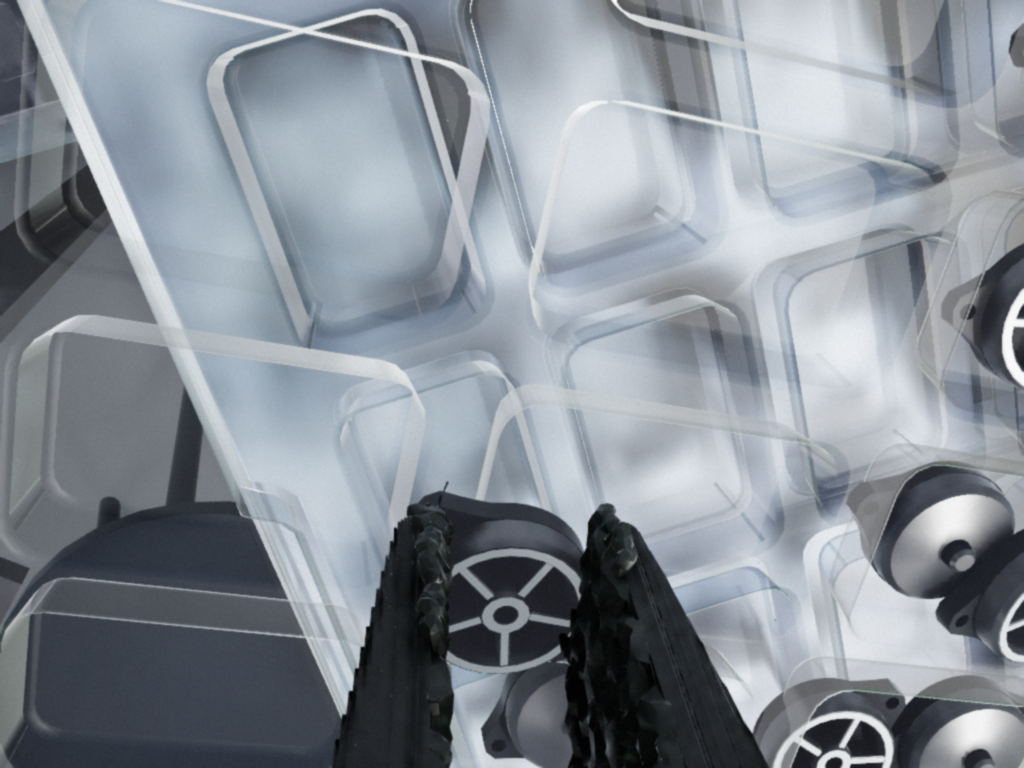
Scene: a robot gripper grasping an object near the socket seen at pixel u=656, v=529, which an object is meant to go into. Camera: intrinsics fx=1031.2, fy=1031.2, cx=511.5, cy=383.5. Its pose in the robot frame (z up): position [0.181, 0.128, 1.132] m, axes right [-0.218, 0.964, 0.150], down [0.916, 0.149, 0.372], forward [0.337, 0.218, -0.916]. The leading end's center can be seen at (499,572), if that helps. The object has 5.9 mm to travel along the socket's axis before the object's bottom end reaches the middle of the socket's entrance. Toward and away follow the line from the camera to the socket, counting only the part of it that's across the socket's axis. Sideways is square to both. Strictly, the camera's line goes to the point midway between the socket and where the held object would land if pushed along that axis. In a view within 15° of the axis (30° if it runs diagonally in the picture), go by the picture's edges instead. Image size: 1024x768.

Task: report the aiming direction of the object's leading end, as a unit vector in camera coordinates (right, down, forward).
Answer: [-0.11, -0.51, 0.85]
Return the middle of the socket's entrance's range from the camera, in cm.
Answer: 12.3 cm
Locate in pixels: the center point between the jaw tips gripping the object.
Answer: (510,539)
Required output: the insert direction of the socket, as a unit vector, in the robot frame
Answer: [0.00, 0.00, -1.00]
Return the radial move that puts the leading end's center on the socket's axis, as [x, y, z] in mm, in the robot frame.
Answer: [-4.6, 18.8, 0.0]
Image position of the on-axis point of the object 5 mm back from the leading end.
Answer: (504,604)
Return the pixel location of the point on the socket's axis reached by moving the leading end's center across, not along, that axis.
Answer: (671,555)
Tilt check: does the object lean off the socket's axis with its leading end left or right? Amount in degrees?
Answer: right, 5 degrees
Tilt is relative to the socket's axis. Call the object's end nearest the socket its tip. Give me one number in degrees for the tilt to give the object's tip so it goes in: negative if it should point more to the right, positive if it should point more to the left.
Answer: +5°
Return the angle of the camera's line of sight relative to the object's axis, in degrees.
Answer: 42 degrees
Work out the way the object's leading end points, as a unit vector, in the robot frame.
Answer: [-0.16, 0.00, -0.99]
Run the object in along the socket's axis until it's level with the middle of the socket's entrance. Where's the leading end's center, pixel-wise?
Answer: (492,544)
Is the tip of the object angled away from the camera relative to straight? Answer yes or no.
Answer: no
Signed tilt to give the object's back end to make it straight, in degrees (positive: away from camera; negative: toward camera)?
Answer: -8°
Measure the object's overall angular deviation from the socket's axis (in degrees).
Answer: 9 degrees
